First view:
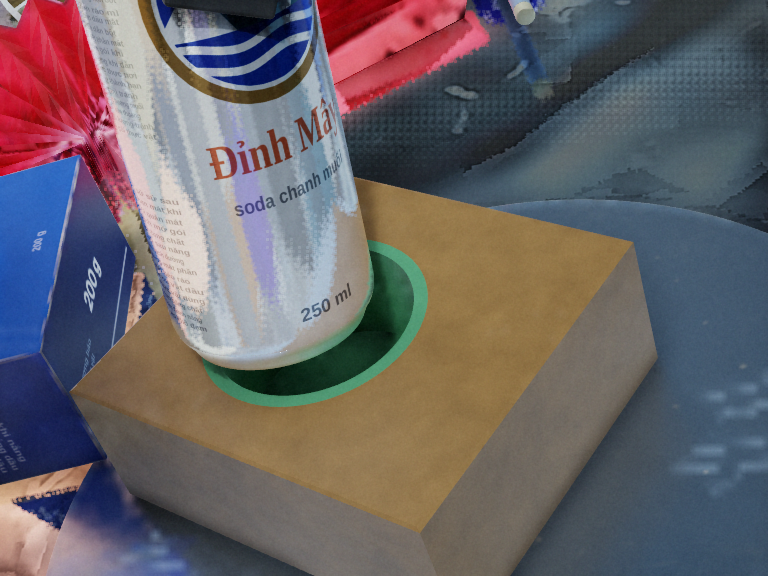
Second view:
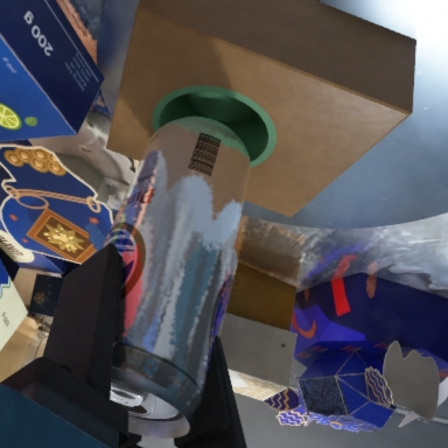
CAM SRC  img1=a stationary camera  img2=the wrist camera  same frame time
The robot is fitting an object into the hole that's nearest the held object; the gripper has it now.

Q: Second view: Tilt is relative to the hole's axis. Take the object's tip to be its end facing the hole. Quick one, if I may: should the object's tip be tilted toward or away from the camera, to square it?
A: Toward
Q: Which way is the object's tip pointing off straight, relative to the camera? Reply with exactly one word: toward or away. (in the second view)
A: away
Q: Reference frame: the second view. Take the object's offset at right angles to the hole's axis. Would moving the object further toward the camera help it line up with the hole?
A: Yes
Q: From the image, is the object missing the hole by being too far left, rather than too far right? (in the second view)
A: Yes
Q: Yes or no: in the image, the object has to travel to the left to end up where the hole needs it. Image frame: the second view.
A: No
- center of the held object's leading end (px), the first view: [279, 320]
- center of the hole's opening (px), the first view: [313, 318]
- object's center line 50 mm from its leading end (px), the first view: [235, 148]
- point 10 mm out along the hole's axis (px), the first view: [301, 291]
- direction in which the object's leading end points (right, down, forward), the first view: [0.18, 0.85, 0.50]
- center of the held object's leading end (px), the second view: [199, 153]
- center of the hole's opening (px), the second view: [211, 133]
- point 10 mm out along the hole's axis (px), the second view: [207, 148]
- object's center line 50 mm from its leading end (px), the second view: [176, 224]
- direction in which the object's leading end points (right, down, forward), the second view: [0.29, -0.74, 0.60]
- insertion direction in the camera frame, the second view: [0.30, -0.86, 0.42]
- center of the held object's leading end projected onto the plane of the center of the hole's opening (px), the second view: [203, 142]
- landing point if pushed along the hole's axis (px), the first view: [287, 340]
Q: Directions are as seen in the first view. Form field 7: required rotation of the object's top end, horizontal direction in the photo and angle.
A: Left, 8°
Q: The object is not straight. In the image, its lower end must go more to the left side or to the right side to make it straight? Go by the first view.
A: right
